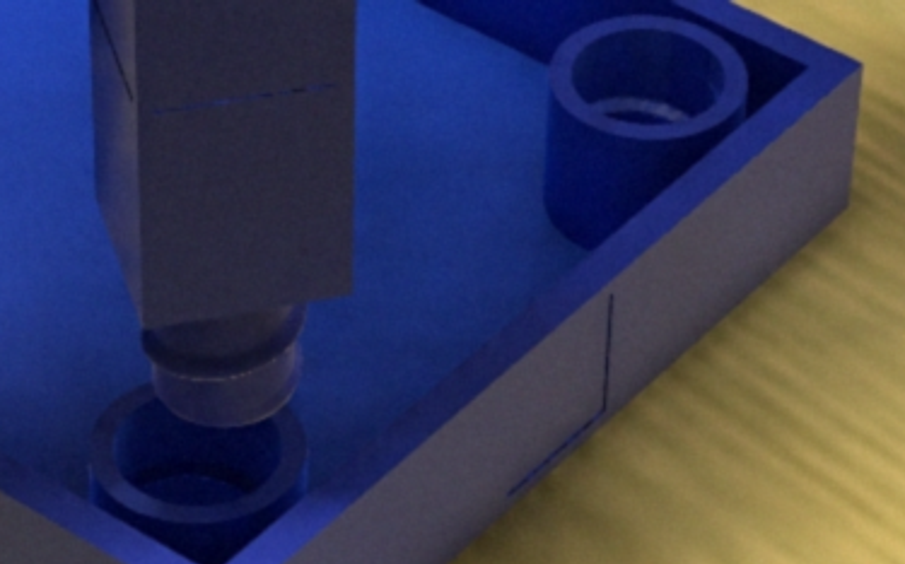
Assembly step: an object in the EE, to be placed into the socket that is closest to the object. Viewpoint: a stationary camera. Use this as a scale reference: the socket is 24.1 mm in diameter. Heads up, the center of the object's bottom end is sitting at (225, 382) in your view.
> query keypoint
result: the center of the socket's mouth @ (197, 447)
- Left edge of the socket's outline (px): (111, 449)
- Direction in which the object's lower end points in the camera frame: [-0.01, 0.75, 0.66]
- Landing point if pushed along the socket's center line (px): (226, 455)
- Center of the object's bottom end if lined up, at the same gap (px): (196, 374)
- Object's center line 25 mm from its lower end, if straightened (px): (223, 249)

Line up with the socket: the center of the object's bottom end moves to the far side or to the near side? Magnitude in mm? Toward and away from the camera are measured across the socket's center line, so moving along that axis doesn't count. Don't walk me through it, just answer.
2 mm to the far side

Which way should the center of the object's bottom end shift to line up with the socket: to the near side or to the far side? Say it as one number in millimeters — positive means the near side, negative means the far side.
-2

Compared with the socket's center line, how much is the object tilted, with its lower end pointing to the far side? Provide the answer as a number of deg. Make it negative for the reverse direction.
-1
